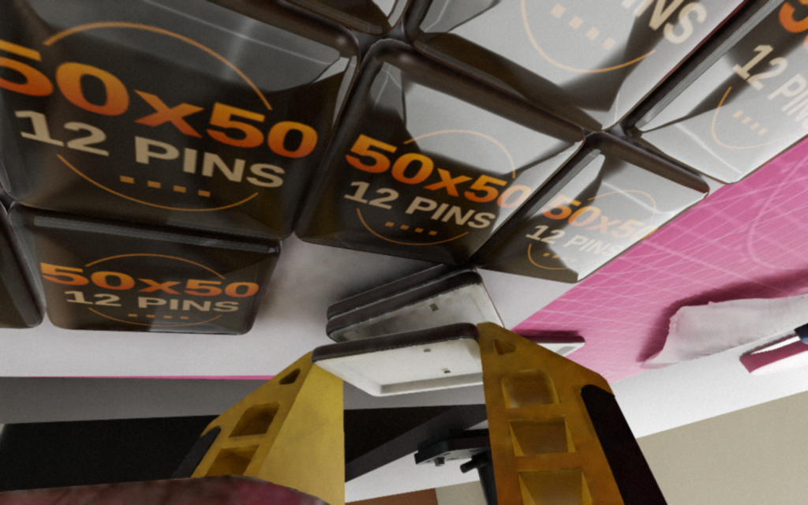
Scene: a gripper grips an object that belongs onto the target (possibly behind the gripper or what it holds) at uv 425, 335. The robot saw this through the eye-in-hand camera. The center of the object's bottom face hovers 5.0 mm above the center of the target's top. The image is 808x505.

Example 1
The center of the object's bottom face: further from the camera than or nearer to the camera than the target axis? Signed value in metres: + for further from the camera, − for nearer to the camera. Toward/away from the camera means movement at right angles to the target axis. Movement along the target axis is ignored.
0.0013
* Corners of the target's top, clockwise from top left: (319, 334), (482, 279), (509, 336), (387, 373)
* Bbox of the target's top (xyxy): [319, 279, 509, 373]

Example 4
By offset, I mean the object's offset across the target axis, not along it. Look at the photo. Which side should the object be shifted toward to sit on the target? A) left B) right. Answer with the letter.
B

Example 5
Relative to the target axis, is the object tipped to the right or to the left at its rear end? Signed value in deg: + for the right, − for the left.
-8

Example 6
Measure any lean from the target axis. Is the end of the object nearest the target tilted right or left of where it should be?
right
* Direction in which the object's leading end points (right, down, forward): [-0.03, -0.84, 0.55]
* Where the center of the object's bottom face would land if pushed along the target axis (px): (411, 340)
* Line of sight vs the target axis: 68°
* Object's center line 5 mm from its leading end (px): (414, 369)

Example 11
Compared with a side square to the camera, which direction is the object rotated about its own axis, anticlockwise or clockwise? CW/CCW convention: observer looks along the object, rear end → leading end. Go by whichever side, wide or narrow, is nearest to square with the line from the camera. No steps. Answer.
Anticlockwise

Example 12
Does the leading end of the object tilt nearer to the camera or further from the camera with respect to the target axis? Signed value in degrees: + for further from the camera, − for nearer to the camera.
-1
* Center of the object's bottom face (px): (413, 354)

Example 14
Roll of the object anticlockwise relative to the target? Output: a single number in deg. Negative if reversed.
-2
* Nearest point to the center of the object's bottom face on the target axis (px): (428, 349)
